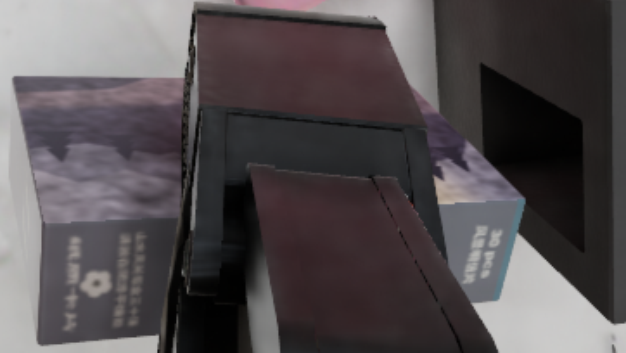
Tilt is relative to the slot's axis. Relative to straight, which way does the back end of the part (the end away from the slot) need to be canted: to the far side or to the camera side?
Far side

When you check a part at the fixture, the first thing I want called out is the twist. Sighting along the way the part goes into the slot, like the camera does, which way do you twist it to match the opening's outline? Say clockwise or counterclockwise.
counterclockwise

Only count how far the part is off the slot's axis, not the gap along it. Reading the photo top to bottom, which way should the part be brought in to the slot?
Toward the top

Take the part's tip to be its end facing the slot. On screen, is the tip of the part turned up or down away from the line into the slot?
down

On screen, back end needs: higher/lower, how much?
Lower, 5°
